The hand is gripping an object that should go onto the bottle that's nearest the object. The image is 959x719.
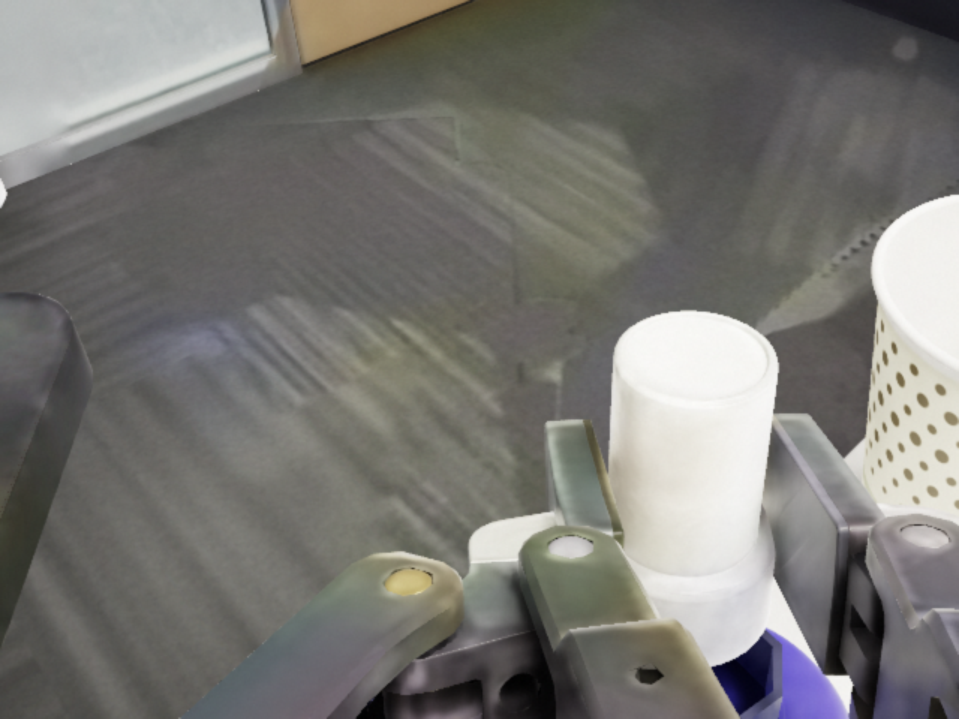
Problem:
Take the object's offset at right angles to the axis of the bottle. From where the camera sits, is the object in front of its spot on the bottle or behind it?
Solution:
behind

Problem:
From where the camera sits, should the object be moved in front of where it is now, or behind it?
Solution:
in front

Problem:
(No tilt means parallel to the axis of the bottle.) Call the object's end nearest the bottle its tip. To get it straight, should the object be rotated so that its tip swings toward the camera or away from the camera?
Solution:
Away from the camera

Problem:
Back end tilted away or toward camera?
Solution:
away
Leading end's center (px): [674, 596]
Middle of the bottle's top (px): [709, 661]
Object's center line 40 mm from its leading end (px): [692, 395]
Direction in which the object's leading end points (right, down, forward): [0.04, 0.80, 0.59]
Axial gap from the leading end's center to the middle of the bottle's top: 4.3 mm
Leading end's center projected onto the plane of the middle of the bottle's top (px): [673, 612]
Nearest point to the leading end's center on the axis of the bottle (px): [711, 644]
